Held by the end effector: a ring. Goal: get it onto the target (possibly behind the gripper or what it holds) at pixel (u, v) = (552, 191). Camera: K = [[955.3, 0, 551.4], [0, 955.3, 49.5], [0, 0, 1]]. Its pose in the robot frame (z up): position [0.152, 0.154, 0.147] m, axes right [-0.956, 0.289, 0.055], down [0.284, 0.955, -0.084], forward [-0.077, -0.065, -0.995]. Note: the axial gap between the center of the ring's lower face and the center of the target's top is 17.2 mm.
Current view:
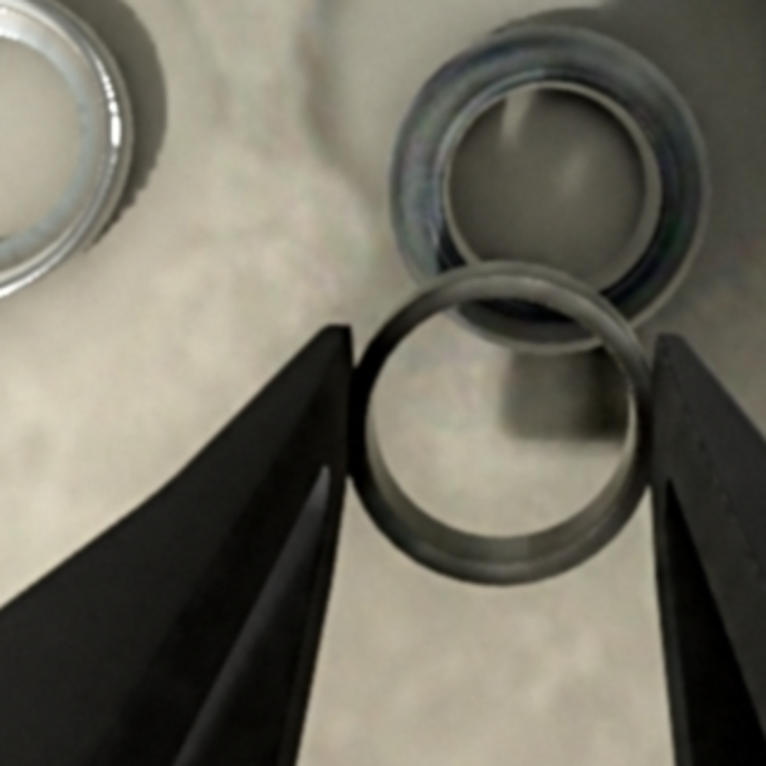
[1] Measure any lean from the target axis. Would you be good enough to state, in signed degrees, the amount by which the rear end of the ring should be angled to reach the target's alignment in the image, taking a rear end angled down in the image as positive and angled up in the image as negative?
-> -7°
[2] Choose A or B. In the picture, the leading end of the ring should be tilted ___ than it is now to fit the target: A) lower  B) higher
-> A
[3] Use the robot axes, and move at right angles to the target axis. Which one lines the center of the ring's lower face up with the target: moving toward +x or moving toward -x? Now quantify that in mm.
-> -x, 13.4 mm
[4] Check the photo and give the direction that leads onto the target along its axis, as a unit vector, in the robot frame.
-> [0.00, 0.00, -1.00]
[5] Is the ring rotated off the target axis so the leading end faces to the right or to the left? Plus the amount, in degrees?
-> Right, 2°
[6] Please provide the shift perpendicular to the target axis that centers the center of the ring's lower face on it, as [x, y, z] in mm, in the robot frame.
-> [-13.4, -21.0, 0.0]
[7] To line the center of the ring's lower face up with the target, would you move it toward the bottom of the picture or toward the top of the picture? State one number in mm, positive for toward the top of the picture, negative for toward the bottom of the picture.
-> 24.0
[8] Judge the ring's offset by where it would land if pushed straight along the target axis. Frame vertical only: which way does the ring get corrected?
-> Toward the top
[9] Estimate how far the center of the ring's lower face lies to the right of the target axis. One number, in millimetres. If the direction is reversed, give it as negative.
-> -6.8
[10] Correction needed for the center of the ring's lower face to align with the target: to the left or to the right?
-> Right
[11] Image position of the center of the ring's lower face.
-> [503, 409]
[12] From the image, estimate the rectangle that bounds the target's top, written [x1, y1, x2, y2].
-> [417, 57, 685, 328]
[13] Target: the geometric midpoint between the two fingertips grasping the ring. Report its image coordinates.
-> [504, 370]
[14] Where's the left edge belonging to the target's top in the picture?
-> [417, 192]
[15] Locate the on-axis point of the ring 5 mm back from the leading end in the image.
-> [501, 428]
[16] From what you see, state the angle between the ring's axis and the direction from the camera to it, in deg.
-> 23°
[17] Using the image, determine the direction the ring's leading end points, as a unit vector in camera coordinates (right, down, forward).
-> [-0.02, -0.03, 1.00]
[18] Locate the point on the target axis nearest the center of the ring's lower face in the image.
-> [560, 200]
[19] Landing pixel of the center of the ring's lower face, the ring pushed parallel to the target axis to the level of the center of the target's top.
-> [502, 372]
